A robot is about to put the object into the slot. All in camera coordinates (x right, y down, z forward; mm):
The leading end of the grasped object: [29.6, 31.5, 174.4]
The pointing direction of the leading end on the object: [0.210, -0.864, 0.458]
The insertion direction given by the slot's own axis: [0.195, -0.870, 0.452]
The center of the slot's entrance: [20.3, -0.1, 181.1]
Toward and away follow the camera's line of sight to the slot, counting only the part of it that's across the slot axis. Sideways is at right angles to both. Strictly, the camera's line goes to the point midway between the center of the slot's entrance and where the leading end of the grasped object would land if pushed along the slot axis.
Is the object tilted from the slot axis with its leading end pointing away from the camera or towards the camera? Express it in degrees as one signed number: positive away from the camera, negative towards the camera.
1
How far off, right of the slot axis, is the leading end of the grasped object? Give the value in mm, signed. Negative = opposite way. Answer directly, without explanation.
14.6
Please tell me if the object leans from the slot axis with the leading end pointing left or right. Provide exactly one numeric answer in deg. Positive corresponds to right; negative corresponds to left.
1
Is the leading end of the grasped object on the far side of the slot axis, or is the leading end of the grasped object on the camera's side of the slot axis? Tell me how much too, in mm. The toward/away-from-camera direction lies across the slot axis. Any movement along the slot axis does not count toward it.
9.6 mm to the far side
